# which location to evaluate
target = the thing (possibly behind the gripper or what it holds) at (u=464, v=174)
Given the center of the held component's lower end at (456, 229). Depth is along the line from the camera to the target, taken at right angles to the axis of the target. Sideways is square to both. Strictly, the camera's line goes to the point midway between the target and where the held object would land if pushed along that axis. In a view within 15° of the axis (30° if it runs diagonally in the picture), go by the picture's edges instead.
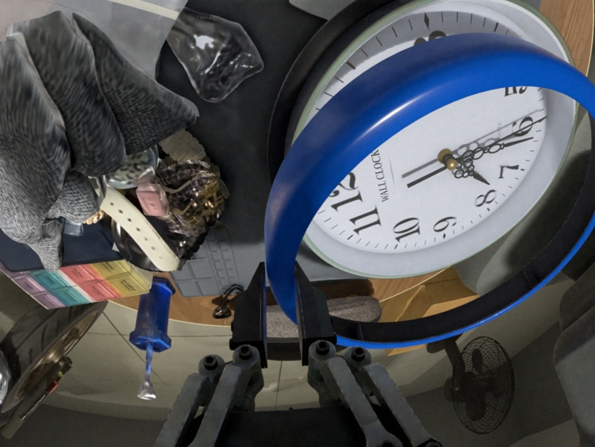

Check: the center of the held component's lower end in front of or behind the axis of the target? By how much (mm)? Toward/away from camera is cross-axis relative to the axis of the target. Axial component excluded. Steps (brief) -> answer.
Leading end at (456, 229), target at (464, 174)
Gap along the axis ≈ 17.5 mm
Pushed straight on, it lands at (445, 210)
Its miss has a component of 17.4 px away from the viewer
Scale that way ≈ 0.9 px/mm
Offset = 17.4 / 0.9 = 19.3 mm
Final answer: 19.3 mm behind
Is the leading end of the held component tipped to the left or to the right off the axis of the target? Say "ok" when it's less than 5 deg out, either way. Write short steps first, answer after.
Leading end at (456, 229)
20 mm back along its center line: (469, 252)
If it were straight, that would be at (470, 252)
The difference has a component of 0.9 px to the left
At about 1.58 px/mm, that's 0.9 / 1.58 = 0.6 mm
Its back end leans asin(0.6 / 20) = 2° that way, so its leading end points to the right
Final answer: ok
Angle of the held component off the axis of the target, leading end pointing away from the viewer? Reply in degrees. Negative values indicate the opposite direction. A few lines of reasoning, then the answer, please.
Leading end at (456, 229)
20 mm back along its center line: (469, 252)
If it were straight, that would be at (470, 252)
The difference has a component of 1.0 px toward the viewer
At about 0.7 px/mm, that's 1.0 / 0.7 = 1.4 mm
Its back end leans asin(1.4 / 20) = 4° that way, so its leading end points away from the viewer
Final answer: +4
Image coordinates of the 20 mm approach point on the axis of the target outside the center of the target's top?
(480, 194)
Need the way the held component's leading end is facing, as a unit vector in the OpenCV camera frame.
[-0.07, -0.69, 0.72]
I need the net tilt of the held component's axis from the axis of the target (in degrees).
4
